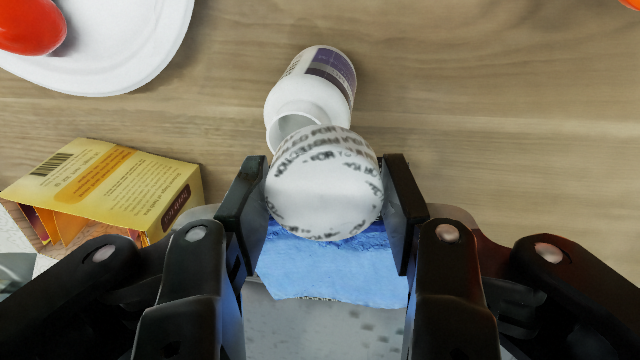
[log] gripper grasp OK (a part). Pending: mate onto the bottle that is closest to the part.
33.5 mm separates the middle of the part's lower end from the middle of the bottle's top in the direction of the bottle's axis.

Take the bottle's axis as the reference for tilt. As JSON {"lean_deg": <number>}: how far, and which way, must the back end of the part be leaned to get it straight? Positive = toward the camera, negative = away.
{"lean_deg": -3}

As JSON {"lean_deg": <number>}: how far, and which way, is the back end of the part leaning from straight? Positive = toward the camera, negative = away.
{"lean_deg": 3}

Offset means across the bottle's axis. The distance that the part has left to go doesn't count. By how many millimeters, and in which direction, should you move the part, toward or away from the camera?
14.5 mm away from the camera

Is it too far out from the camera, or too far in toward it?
Too far in toward the camera, 14.5 mm.

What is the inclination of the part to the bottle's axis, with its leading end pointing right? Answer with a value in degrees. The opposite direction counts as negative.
-7

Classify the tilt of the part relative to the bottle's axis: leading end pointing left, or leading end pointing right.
left

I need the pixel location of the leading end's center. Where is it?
(325, 170)

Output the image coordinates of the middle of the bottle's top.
(297, 141)

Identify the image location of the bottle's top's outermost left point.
(266, 130)

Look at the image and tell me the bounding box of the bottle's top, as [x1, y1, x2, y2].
[265, 111, 329, 168]

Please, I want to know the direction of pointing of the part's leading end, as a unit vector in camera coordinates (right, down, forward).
[0.02, -0.60, 0.80]

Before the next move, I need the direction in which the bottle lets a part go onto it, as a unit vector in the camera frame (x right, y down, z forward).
[0.16, -0.61, 0.78]
